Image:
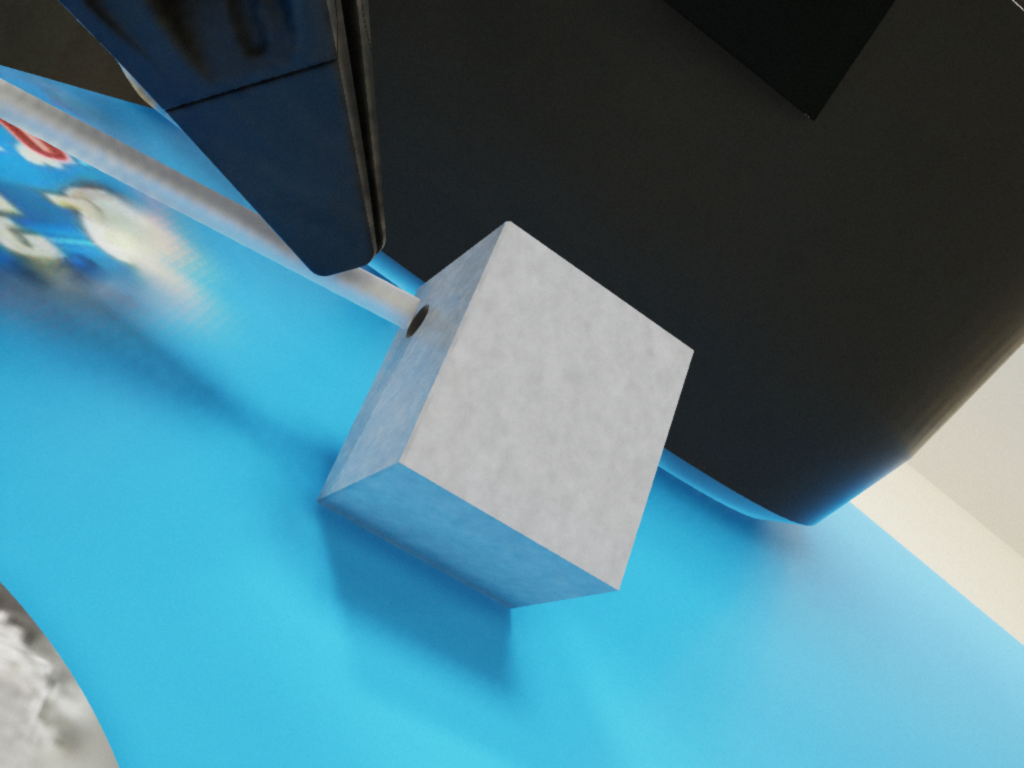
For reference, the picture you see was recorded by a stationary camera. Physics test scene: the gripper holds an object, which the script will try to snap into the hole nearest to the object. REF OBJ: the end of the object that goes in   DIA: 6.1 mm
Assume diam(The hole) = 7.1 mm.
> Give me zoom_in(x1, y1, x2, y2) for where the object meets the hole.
zoom_in(280, 210, 470, 400)
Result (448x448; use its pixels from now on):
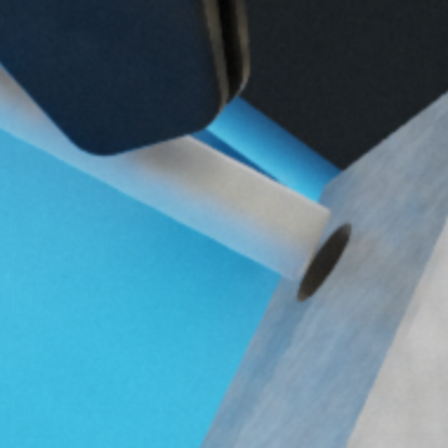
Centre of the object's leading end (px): (315, 247)
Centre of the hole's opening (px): (324, 262)
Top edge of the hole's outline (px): (350, 221)
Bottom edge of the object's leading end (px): (296, 283)
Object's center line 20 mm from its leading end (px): (75, 120)
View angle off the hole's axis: 77°
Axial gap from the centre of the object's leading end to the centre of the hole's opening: 0.8 mm
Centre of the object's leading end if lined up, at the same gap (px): (315, 256)
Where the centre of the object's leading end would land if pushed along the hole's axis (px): (324, 252)
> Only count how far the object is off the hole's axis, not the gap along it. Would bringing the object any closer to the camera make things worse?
No
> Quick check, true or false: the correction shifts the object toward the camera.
True
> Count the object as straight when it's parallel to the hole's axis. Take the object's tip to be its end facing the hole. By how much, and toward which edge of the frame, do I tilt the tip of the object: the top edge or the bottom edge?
5° toward the bottom edge
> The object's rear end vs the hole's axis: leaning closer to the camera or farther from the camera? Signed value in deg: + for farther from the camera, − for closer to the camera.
13
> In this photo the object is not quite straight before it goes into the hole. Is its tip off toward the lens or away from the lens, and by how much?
Toward the lens, 13°
